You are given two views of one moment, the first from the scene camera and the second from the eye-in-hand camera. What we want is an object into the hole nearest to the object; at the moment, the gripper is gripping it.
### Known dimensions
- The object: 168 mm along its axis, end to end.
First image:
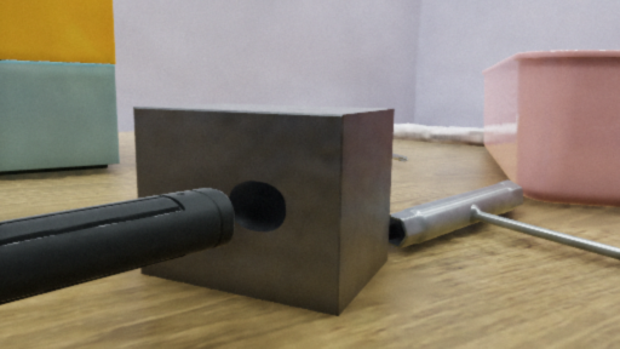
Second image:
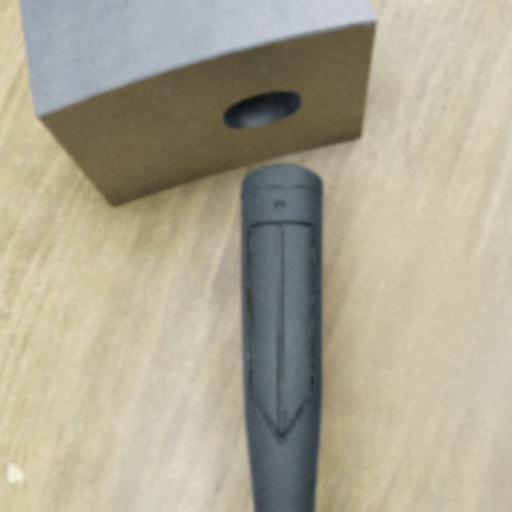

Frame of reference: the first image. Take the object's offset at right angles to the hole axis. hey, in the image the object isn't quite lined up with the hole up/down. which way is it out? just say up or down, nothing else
up

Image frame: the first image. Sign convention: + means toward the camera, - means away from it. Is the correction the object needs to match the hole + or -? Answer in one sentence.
The correction is -.

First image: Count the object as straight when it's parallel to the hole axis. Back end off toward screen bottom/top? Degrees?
Toward screen top, 7°

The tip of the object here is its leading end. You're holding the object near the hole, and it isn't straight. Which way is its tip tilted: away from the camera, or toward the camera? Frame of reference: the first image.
toward
